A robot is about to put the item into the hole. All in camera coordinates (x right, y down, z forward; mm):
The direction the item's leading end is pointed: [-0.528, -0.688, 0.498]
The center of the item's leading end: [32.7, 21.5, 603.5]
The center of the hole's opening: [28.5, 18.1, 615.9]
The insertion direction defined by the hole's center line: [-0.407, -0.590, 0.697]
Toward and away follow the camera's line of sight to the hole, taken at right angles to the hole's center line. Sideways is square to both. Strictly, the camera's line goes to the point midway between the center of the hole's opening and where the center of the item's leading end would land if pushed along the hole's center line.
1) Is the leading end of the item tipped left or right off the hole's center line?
left
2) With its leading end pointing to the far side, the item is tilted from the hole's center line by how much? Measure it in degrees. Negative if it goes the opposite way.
-14
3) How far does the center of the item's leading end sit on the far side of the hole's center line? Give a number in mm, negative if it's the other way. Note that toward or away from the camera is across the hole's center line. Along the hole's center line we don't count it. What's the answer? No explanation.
-5.3
